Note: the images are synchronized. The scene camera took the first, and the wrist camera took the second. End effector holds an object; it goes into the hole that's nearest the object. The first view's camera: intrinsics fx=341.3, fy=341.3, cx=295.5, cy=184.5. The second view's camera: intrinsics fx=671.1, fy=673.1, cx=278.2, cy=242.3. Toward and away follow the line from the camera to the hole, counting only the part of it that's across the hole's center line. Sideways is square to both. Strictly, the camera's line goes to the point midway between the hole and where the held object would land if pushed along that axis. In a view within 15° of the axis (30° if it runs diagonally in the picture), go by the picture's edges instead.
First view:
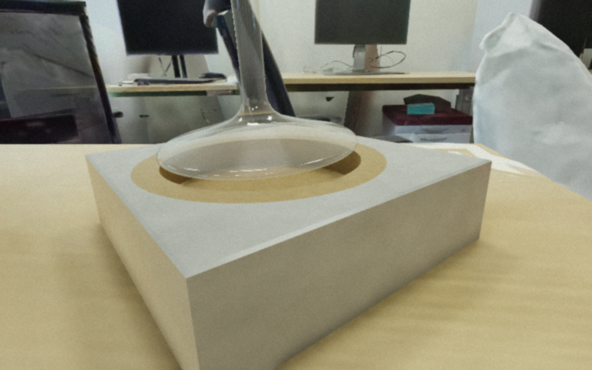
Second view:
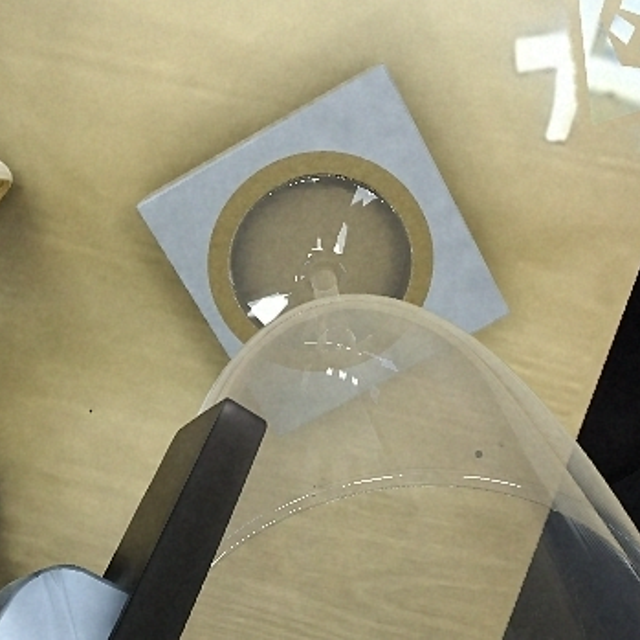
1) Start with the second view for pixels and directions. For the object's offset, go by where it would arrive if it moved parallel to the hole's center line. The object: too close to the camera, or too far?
Too close
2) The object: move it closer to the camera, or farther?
Farther
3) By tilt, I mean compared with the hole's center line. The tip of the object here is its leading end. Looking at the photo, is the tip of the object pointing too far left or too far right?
It's pointing too far right.
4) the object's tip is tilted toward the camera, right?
yes
